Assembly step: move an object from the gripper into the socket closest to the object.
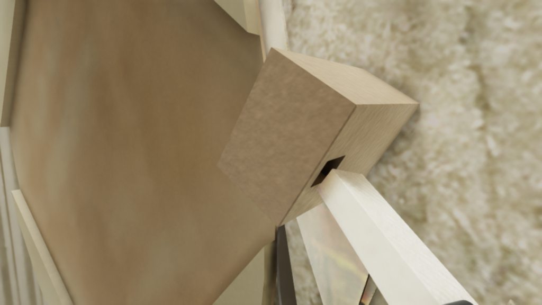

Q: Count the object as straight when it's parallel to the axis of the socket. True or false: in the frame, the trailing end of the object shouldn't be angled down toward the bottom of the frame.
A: True

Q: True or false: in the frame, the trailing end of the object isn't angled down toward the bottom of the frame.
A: False

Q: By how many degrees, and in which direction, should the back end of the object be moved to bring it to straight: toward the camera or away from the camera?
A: 25°, away from the camera

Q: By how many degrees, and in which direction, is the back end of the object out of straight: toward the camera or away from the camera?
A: 25°, toward the camera

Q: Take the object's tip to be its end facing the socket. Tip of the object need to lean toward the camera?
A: Yes
